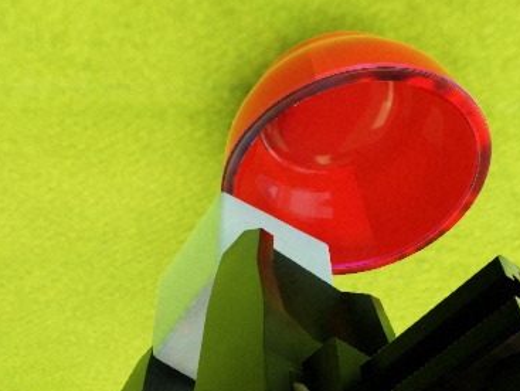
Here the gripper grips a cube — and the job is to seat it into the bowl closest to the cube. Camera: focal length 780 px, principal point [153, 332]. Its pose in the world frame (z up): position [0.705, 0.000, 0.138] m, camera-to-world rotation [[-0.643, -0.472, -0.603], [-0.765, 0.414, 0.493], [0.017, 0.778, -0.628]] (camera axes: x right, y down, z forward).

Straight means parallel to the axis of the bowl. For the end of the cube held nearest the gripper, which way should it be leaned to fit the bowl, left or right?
right

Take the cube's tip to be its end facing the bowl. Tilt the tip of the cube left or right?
Left

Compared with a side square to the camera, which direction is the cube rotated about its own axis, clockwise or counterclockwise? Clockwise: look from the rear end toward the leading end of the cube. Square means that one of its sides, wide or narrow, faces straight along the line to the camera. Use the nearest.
clockwise

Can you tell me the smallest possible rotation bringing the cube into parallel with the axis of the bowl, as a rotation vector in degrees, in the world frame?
[-1, -11, 0]

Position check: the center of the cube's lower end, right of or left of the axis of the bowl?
left

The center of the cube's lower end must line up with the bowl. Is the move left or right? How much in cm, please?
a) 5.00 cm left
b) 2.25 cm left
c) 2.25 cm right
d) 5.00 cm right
c

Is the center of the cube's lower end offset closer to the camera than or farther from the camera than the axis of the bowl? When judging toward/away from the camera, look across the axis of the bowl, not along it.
farther

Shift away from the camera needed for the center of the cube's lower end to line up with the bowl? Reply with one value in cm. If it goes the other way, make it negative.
-0.94

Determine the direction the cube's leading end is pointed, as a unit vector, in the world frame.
[-0.18, 0.02, -0.98]

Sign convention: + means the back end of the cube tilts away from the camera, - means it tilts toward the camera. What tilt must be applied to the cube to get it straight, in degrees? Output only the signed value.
+10

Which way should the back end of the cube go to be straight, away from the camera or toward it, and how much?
Away from the camera, 10 degrees.

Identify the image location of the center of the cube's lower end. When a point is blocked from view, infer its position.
[241, 261]

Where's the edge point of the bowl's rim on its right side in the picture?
[478, 159]

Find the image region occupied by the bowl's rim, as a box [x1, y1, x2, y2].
[234, 81, 477, 268]

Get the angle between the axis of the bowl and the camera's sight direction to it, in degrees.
43

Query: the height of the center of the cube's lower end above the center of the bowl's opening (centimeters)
0.37
